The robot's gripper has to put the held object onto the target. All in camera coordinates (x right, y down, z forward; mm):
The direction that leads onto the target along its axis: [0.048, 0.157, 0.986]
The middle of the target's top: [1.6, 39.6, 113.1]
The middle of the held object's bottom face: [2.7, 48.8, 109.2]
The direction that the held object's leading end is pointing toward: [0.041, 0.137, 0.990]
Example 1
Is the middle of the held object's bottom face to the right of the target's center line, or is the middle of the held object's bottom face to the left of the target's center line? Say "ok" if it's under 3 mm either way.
ok

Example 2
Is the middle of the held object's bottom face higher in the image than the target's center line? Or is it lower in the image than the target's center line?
Lower

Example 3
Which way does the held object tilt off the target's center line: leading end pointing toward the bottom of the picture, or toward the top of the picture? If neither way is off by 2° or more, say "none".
none
